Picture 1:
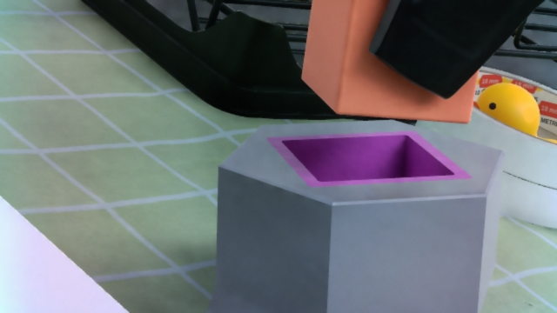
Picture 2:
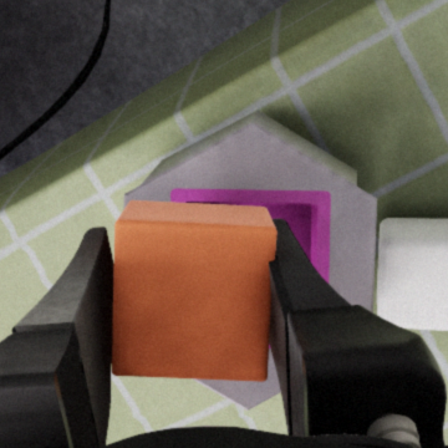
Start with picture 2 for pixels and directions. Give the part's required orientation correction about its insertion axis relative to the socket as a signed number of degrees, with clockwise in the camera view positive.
-2°
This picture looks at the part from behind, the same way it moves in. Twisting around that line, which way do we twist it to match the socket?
Counterclockwise.
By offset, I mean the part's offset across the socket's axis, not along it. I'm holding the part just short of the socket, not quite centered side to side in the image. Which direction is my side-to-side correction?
Rightward.
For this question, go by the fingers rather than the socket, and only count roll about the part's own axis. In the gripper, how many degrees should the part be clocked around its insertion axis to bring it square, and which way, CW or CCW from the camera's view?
7° CCW
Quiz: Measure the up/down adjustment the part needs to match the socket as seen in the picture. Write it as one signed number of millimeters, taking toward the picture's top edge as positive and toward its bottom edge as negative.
-1.7 mm
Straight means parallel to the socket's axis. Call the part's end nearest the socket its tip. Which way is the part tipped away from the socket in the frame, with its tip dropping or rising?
rising
